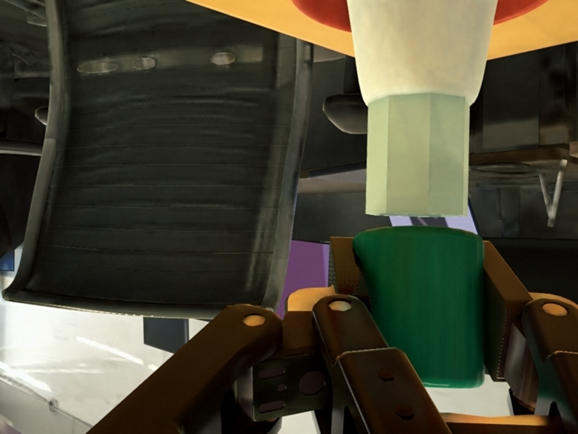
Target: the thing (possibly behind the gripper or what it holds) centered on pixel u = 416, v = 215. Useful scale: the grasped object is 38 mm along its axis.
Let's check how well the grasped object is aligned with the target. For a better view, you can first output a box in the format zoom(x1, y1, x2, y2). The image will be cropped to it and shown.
zoom(280, 180, 530, 430)
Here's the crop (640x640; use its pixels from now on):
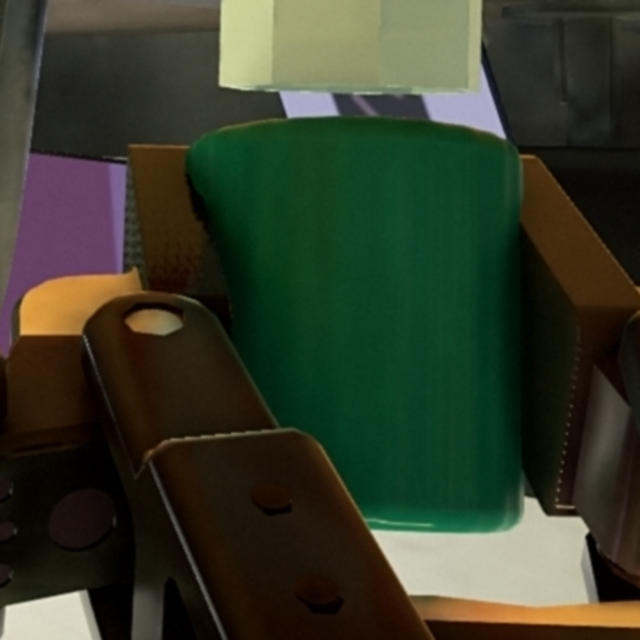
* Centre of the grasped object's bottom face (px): [349, 146]
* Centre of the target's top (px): [349, 90]
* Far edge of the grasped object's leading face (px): [349, 175]
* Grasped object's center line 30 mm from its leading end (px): [349, 437]
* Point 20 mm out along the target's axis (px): [346, 268]
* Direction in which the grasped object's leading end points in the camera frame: [0.05, -0.97, 0.22]
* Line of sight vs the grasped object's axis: 79°
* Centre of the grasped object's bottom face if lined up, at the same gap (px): [348, 146]
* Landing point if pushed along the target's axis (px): [350, 86]
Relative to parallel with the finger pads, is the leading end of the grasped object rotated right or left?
Right
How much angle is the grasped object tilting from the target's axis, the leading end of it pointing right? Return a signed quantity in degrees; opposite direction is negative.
-1
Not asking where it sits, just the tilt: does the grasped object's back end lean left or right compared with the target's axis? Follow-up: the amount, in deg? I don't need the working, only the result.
Right, 1°
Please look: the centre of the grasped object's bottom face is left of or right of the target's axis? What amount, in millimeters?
Right, 0.2 mm
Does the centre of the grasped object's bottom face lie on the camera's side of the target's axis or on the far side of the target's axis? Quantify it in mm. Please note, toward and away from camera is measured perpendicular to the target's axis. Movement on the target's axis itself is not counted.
Hard to tell from this view: somewhere between 15.0 mm to the camera's side and 4.0 mm to the far side. I'd look again from closer, or from another side.
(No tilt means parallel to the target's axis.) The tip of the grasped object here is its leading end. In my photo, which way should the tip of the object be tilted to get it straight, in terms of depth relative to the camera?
Toward the camera
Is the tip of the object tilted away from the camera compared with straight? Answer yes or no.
yes
